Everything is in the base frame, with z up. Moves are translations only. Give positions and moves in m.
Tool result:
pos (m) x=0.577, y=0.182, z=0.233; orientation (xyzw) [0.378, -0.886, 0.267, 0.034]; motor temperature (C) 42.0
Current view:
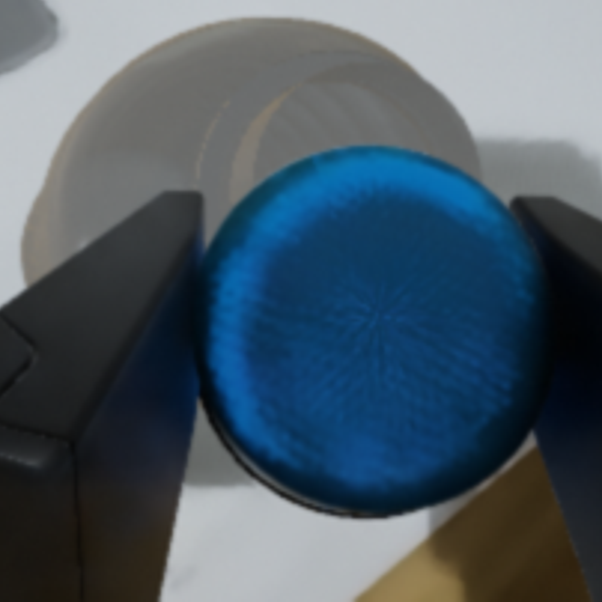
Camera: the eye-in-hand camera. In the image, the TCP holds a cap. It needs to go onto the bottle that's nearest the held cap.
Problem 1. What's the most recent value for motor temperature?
42.0 C

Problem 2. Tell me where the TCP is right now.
x=0.577, y=0.182, z=0.233
